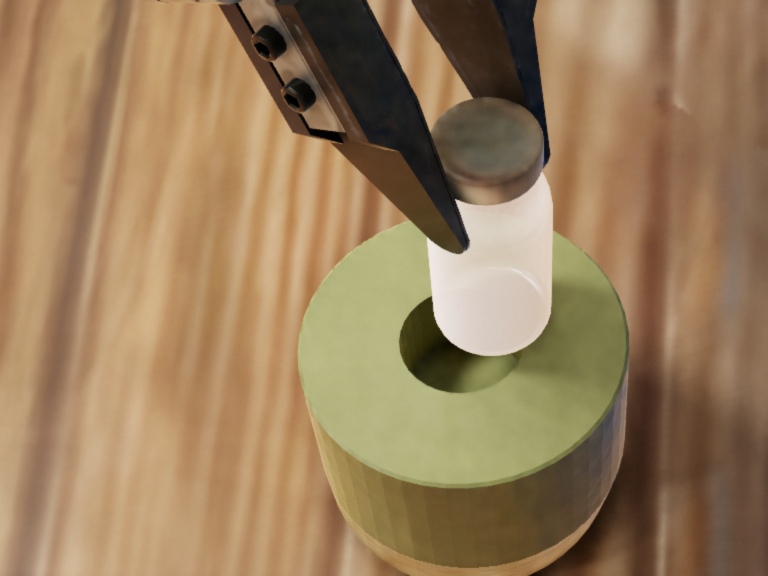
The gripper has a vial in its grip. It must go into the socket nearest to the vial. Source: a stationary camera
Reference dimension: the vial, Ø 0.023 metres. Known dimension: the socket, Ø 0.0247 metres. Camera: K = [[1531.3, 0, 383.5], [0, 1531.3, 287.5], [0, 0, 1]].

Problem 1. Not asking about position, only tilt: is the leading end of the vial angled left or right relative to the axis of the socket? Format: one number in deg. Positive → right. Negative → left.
-1
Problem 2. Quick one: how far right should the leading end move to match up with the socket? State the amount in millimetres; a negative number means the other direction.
-7
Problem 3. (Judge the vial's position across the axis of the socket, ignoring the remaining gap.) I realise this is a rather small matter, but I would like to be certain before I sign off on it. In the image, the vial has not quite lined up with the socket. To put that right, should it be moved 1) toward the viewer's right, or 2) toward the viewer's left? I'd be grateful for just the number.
2
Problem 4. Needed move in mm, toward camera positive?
4 mm
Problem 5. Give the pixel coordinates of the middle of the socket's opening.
(461, 339)
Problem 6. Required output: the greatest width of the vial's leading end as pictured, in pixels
116 px
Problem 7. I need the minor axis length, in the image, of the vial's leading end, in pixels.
95 px
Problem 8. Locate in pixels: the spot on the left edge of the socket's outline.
(399, 345)
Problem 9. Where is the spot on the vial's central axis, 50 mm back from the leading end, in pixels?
(486, 144)
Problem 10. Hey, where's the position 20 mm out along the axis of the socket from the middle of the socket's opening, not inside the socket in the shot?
(455, 280)
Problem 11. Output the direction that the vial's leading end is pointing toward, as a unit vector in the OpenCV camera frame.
[0.08, 0.58, 0.81]
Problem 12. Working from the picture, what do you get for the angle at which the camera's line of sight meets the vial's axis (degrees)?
35 degrees
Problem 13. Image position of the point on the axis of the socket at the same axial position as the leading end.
(460, 331)
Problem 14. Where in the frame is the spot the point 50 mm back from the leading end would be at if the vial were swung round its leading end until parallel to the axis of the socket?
(479, 144)
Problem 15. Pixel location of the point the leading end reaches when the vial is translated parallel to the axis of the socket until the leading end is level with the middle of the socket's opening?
(492, 318)
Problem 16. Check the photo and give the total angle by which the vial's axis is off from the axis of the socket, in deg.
1 degree
